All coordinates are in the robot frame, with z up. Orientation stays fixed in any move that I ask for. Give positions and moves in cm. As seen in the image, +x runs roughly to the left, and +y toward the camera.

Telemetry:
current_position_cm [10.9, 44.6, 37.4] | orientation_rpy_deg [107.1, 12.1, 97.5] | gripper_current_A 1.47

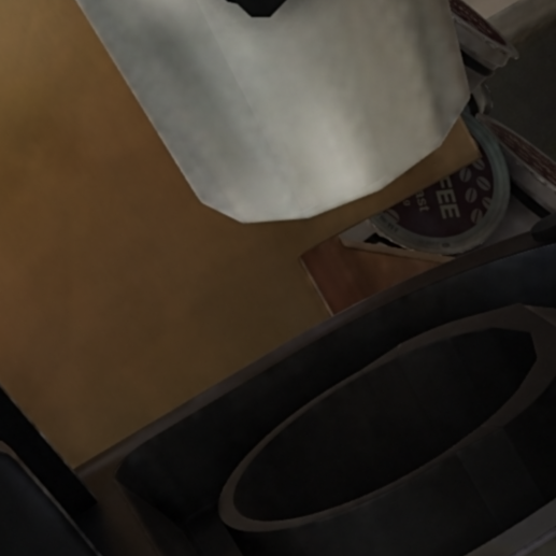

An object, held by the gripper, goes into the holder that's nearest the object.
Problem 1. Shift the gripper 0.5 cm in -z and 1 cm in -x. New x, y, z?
[9.9, 44.6, 36.9]
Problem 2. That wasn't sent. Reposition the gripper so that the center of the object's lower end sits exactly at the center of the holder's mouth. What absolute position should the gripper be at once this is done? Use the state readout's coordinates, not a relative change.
[12.2, 43.5, 33.3]
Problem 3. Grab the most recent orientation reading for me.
[107.1, 12.1, 97.5]
